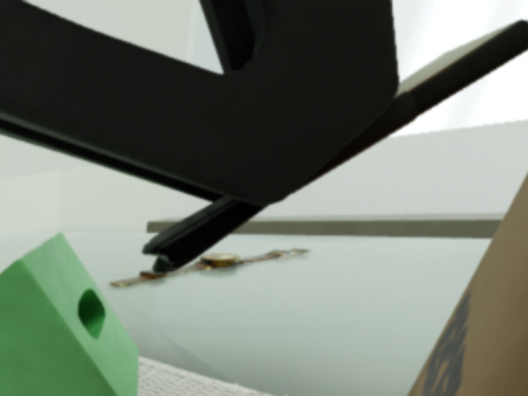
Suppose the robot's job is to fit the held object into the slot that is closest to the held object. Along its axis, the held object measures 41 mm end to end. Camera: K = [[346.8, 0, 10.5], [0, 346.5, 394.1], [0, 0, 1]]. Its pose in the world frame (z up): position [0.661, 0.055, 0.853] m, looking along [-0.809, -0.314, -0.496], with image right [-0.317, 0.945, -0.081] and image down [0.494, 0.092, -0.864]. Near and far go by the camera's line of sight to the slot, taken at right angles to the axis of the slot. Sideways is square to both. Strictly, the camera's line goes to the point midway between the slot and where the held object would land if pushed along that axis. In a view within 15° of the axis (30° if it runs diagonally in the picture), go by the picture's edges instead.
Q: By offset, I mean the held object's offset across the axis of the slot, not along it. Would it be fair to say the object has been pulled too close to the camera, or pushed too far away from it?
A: pulled
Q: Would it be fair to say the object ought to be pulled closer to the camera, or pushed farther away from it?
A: pushed
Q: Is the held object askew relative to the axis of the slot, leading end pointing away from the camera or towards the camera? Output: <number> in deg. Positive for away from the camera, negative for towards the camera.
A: -3
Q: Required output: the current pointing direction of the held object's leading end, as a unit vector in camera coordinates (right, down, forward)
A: [-0.76, 0.41, 0.50]
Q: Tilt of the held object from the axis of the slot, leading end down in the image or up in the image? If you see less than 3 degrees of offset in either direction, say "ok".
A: ok
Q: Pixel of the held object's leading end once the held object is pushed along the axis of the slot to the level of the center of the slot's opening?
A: (74, 309)
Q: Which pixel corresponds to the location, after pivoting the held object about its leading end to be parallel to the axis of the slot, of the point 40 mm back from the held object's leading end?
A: (489, 36)
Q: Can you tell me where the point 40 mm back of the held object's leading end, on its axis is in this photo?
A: (479, 52)
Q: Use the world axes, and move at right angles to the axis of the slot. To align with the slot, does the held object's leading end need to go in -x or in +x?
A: -x
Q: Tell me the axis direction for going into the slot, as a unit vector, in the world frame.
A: [0.00, -0.82, -0.57]
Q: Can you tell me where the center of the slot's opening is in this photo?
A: (92, 310)
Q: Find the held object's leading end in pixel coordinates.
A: (146, 262)
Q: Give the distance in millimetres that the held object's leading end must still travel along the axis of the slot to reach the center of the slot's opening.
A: 14.9 mm
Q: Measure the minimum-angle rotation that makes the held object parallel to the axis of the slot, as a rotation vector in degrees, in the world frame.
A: [2, 1, -2]
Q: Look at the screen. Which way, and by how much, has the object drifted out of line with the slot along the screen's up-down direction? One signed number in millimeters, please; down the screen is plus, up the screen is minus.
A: -2.2 mm
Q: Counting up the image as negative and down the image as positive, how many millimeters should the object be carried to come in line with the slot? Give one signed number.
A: +2.2 mm
